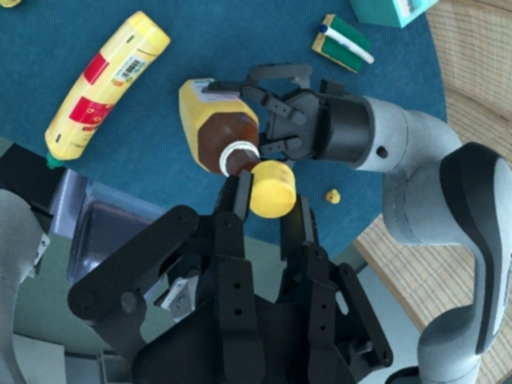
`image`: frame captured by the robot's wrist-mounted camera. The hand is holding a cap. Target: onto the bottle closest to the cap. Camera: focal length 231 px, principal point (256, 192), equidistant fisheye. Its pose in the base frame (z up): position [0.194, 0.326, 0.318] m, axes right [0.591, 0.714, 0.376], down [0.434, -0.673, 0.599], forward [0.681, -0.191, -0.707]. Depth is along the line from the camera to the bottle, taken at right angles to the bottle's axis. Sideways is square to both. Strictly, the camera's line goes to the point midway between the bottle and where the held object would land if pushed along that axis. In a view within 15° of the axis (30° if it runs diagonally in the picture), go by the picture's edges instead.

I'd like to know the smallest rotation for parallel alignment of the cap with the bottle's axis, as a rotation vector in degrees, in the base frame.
[-19, 18, 0]
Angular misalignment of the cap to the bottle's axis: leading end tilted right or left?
right
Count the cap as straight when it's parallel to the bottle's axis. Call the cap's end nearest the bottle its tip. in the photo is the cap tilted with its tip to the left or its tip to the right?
right
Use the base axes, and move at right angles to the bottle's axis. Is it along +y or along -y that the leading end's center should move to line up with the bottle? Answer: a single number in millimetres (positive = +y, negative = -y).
-8.5
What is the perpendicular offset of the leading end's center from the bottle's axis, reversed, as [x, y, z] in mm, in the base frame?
[-4.7, -8.5, 0.0]
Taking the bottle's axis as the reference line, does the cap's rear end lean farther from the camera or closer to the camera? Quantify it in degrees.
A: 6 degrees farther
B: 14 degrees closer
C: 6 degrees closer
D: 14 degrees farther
B
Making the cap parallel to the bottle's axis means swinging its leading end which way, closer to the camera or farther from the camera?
closer
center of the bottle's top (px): (249, 175)
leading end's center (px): (270, 180)
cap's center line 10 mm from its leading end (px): (270, 190)
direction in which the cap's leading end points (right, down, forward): [0.07, -0.63, 0.78]
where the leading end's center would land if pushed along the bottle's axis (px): (263, 170)
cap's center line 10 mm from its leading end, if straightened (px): (277, 189)
